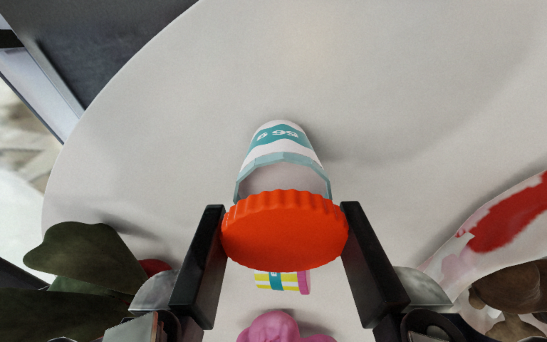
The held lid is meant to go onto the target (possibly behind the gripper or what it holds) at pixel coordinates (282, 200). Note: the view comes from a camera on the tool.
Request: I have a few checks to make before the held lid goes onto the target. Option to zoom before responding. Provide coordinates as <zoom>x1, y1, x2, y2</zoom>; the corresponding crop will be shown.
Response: <zoom>150, 80, 360, 290</zoom>
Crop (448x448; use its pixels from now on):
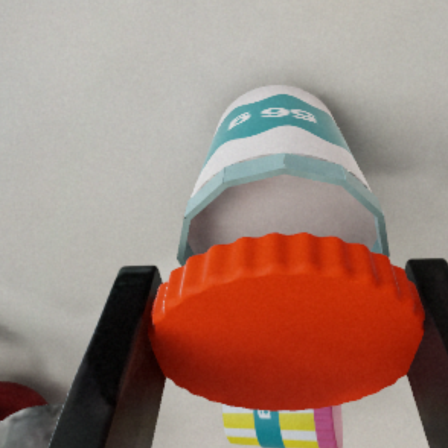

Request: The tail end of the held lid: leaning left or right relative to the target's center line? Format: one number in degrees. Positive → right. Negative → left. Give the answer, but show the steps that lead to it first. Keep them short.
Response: Leading end at (284, 319)
10 mm back along its center line: (287, 368)
If it were straight, that would be at (287, 366)
The difference has a component of 0.2 px left
At about 5.53 px/mm, that's 0.2 / 5.53 = 0.0 mm
Its tail end leans asin(0.0 / 10) = 0° that way
Final answer: 0

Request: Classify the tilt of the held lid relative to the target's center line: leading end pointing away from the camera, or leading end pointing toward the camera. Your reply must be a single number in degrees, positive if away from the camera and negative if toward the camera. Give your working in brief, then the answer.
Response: Leading end at (284, 319)
10 mm back along its center line: (287, 368)
If it were straight, that would be at (287, 366)
The difference has a component of 2.5 px away from the camera
At about 3.06 px/mm, that's 2.5 / 3.06 = 0.8 mm
Its tail end leans asin(0.8 / 10) = 5° that way, so its leading end points toward the camera
Final answer: -5

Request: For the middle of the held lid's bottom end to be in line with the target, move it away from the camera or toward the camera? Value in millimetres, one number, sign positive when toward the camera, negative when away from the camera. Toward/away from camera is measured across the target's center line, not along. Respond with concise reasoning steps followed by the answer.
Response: Leading end at (284, 319), target at (282, 257)
Gap along the axis ≈ 12.1 mm
Pushed straight on, it lands at (282, 274)
Its miss has a component of 16.8 px away from the camera
Scale that way ≈ 3.18 px/mm
Offset = 16.8 / 3.18 = 5.3 mm
Final answer: +5.3
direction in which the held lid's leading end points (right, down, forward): [0.00, -0.66, 0.76]
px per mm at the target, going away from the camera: 3.3
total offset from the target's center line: 5.3 mm
